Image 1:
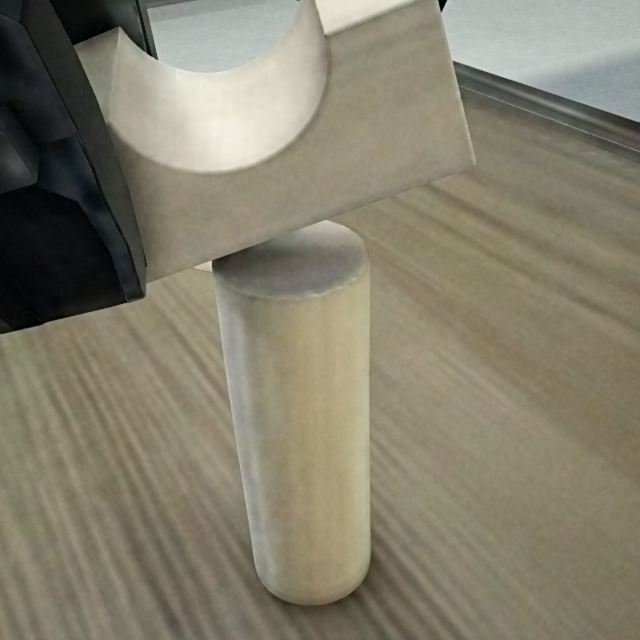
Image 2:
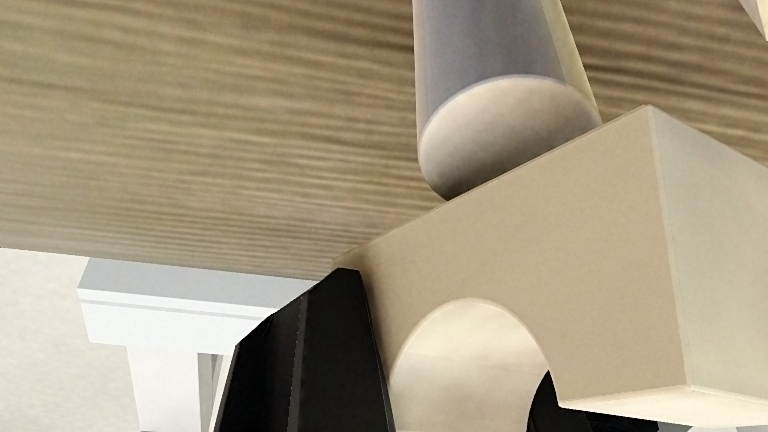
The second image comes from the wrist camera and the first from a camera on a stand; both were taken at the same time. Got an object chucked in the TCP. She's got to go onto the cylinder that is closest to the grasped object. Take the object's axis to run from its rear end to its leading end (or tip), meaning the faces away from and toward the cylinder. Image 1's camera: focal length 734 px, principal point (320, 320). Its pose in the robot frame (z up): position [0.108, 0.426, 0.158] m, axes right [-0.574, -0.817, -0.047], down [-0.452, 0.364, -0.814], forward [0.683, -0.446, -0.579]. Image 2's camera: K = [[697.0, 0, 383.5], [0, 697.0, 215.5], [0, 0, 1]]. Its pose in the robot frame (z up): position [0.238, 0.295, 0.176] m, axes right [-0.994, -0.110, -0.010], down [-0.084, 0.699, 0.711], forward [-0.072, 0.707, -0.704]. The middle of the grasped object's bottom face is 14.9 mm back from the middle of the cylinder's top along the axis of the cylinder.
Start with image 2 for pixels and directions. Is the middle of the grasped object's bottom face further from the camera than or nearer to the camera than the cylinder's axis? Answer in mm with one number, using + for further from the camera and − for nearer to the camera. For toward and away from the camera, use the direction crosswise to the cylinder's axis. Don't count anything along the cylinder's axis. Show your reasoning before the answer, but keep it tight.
Image 2: leading end at (524, 223), cylinder at (510, 155)
Image 1: leading end at (282, 178), cylinder at (289, 251)
Let g be the gap along the axis, d the offset away from image 2's camera, and s the offset to the right in image 2
s ≈ 0.2 mm
In image 2 it looks 10.3 mm out along the axis: 0.66 g + 0.75 d = 10.3
In image 1 it looks 12.6 mm out along the axis: 0.87 g - 0.39 d - 0.3 s = 12.6
Solving: g = 14.8 mm, d = 0.7 mm
Final answer: 0.7
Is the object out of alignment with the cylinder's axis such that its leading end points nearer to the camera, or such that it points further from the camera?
nearer
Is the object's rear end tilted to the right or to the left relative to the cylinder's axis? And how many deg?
left, 6°
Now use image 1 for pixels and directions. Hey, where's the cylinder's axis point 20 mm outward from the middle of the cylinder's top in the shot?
(281, 149)
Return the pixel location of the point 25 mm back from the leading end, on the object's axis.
(221, 53)
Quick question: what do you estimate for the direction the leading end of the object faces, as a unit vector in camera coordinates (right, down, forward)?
[0.32, 0.60, 0.73]
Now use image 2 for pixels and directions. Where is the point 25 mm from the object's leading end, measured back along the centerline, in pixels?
(536, 398)
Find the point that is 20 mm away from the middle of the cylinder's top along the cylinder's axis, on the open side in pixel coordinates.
(527, 247)
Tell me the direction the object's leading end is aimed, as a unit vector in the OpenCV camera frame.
[0.01, -0.92, 0.39]
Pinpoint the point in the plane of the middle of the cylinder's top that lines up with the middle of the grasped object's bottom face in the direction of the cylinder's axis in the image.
(512, 157)
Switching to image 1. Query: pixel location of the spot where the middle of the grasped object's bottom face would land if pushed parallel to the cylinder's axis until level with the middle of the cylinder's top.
(288, 252)
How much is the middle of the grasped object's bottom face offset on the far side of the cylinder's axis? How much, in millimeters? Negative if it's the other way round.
-0.6
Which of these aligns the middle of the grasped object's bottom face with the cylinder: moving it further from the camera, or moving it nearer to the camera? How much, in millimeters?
further, 0.6 mm
